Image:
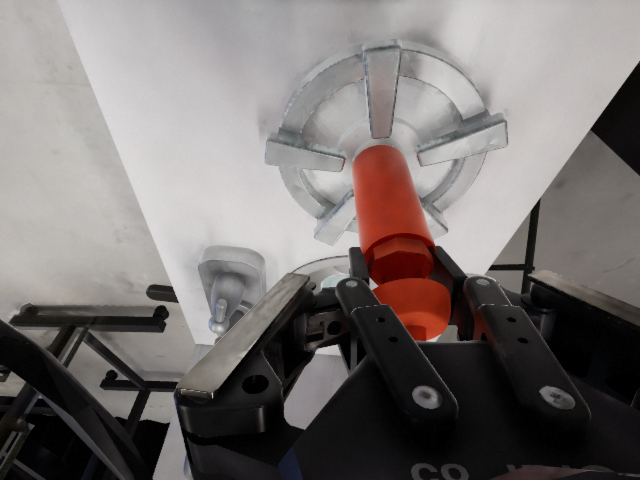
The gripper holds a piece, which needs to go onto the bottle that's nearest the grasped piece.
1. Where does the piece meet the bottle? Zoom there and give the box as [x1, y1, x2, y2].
[360, 230, 500, 370]
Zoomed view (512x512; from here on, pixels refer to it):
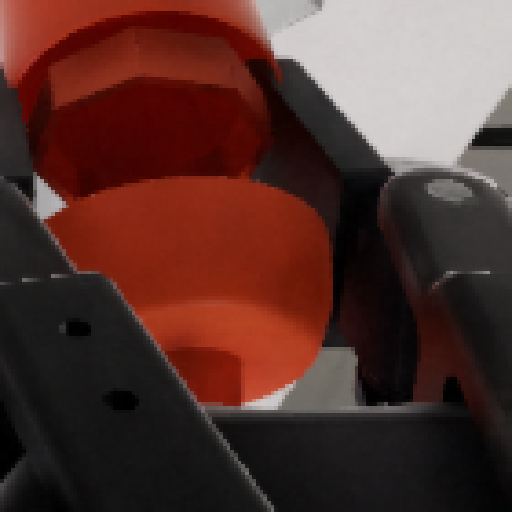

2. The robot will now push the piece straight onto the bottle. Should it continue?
Not yet. Swing the piece's tail end 4 degrees toward the viewer, pivoting on its leading end. Then guide it straight on.

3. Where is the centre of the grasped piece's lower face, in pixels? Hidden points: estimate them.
x=166, y=260

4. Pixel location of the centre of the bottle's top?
x=150, y=153

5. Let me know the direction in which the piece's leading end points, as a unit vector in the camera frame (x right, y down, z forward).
[0.02, -0.77, 0.64]

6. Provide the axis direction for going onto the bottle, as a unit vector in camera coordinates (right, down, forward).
[0.05, -0.72, 0.69]

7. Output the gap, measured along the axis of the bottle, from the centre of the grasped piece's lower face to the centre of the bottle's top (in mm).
16

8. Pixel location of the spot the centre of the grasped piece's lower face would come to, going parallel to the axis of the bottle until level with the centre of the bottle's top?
x=150, y=152

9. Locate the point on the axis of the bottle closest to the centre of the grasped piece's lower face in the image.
x=166, y=261

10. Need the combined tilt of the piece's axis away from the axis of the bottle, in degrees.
4
